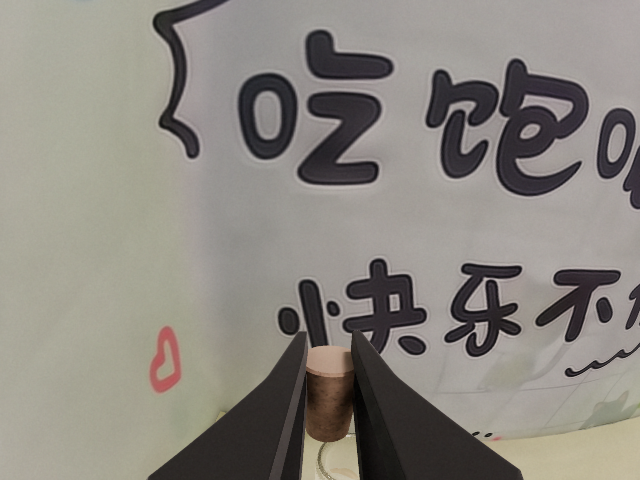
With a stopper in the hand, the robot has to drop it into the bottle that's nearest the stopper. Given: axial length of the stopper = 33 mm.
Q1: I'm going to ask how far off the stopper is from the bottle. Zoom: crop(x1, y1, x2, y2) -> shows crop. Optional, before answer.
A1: crop(260, 300, 440, 480)
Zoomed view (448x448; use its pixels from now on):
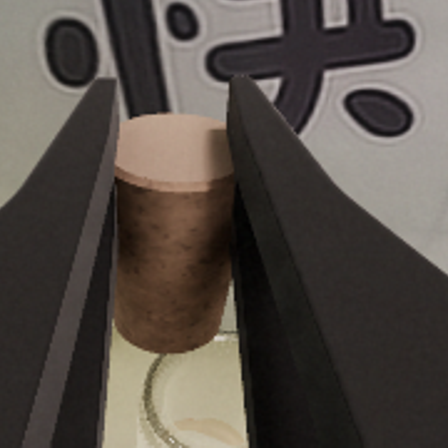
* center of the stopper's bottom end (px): [167, 323]
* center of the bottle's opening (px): [223, 392]
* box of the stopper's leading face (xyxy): [113, 292, 220, 358]
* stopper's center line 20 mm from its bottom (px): [173, 223]
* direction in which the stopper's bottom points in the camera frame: [-0.03, 0.99, 0.11]
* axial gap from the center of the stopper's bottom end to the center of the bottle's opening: 18.8 mm
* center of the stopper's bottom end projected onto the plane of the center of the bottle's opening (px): [161, 368]
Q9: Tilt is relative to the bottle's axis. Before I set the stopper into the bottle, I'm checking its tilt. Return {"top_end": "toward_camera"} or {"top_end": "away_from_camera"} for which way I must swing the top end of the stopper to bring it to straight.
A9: {"top_end": "toward_camera"}
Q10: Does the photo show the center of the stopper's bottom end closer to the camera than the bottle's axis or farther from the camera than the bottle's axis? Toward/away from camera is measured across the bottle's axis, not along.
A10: farther
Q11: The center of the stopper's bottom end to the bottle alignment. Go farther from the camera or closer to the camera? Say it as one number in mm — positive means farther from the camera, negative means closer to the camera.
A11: -2.6
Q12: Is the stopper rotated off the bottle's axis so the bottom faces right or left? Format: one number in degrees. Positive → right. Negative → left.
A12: +4
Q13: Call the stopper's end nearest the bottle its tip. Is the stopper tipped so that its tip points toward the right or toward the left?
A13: Its tip points toward the right.
